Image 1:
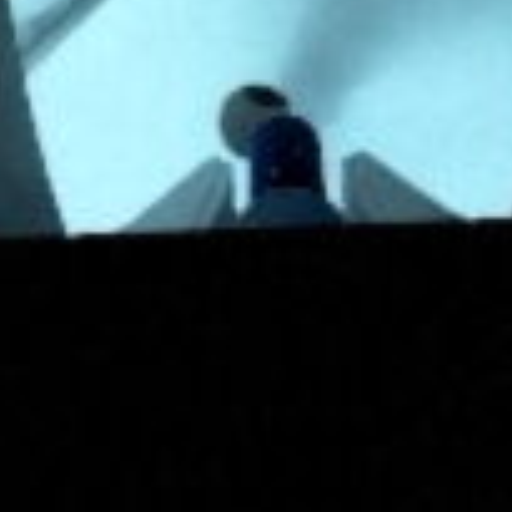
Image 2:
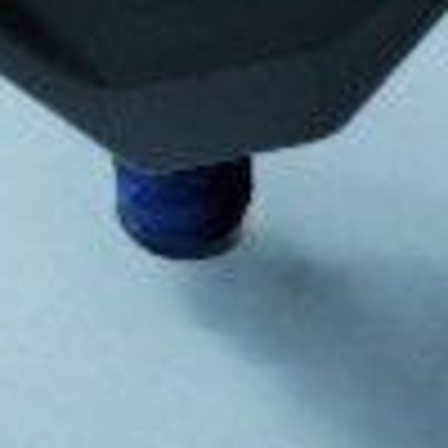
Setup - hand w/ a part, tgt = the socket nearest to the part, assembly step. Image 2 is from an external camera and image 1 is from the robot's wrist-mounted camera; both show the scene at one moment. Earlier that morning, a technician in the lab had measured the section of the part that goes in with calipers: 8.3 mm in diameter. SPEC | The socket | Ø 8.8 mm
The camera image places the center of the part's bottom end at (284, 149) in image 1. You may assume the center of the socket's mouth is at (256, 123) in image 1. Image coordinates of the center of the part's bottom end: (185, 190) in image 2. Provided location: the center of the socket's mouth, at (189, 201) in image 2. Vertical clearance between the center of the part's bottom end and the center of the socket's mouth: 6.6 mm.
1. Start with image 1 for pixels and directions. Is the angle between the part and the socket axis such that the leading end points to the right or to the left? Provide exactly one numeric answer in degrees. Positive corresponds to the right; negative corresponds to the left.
-7
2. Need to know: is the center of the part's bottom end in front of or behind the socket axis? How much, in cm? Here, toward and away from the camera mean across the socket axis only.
0.1 cm in front
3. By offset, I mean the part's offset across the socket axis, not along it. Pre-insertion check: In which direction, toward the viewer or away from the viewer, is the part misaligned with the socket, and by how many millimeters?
Toward the viewer, 1 mm
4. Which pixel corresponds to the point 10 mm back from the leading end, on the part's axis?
(286, 194)
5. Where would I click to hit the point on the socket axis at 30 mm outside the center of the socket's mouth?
(216, 264)
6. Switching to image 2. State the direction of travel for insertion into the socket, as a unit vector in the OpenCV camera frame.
[-0.06, 0.64, 0.77]
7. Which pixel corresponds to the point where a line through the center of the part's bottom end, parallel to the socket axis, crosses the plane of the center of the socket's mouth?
(188, 254)
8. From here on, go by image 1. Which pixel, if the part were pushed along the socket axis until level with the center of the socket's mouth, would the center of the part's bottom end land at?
(290, 122)
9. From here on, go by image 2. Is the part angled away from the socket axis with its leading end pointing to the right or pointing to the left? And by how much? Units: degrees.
1 degree right
